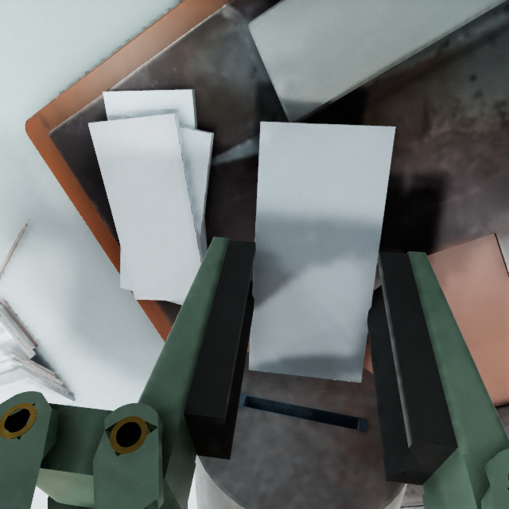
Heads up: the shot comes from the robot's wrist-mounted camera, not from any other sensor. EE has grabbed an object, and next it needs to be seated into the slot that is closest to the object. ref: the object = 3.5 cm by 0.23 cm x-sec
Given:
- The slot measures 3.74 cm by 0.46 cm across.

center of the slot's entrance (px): (300, 412)
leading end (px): (303, 374)
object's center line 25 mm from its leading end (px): (310, 300)
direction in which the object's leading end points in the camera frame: [-0.05, 0.97, 0.26]
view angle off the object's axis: 58 deg
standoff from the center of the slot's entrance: 14 mm
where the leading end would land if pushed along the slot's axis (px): (300, 406)
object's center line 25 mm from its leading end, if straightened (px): (310, 307)
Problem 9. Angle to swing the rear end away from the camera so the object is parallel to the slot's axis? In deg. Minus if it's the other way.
-10
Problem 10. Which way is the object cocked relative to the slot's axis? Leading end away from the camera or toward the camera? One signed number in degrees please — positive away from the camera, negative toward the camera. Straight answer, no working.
-10
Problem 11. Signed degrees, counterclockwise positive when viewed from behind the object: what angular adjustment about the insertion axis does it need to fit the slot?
-6
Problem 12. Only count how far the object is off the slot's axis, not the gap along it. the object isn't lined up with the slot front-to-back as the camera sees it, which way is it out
back, away from the camera
